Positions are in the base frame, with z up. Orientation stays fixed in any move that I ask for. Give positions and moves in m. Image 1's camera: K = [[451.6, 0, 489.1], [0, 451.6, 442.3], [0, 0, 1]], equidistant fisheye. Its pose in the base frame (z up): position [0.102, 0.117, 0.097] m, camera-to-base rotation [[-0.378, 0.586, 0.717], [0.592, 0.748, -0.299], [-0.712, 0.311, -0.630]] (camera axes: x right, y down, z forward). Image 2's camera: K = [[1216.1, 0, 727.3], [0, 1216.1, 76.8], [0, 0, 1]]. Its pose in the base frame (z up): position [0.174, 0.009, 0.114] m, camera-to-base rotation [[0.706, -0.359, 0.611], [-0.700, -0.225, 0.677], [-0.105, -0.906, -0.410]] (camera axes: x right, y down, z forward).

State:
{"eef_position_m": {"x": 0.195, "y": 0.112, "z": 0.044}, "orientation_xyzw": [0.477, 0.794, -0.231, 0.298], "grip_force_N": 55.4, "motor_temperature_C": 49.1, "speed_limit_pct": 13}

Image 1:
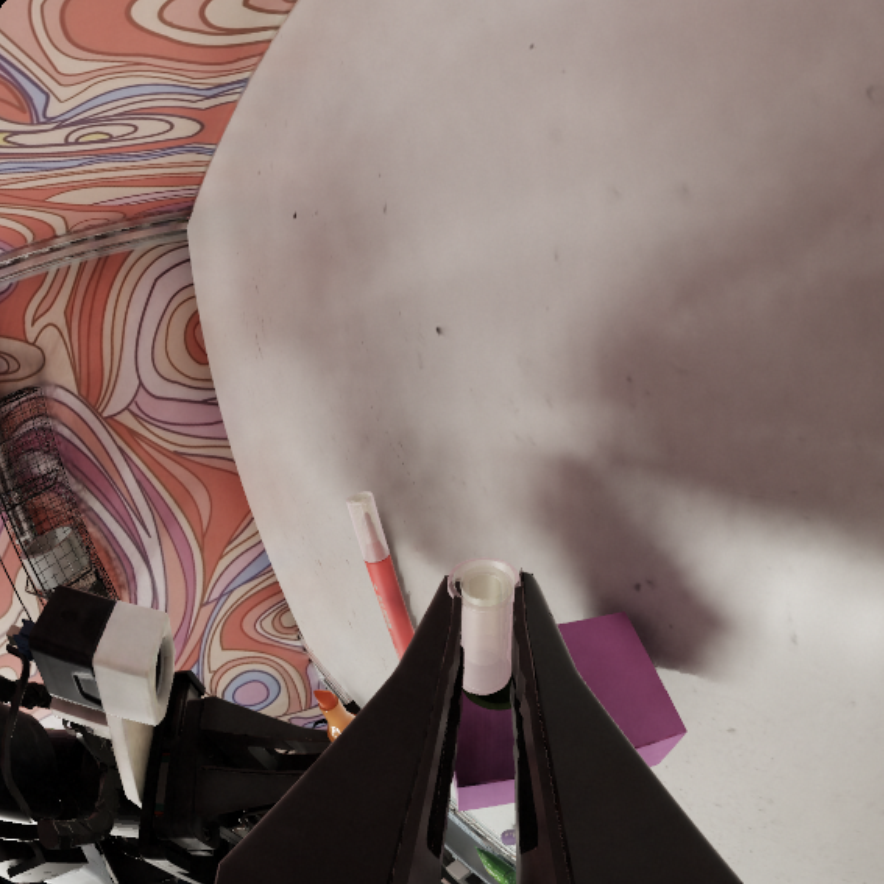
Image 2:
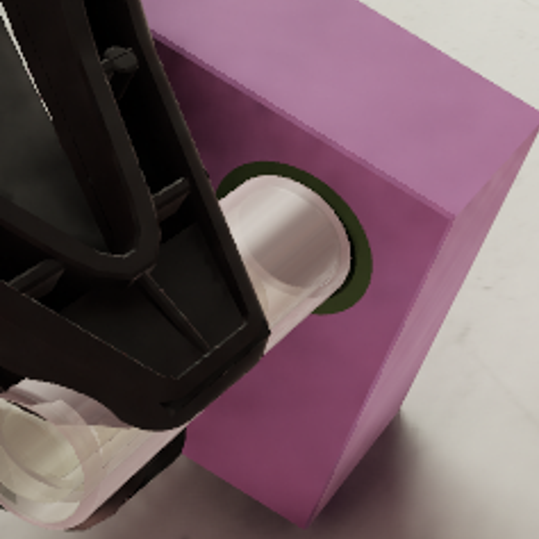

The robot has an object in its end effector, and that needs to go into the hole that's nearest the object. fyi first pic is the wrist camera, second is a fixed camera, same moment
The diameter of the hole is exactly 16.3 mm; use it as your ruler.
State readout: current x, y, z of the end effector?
{"x": 0.195, "y": 0.112, "z": 0.044}

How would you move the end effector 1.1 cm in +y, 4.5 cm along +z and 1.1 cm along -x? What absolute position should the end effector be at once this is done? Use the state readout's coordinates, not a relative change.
{"x": 0.184, "y": 0.123, "z": 0.089}

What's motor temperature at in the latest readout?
49.1 C
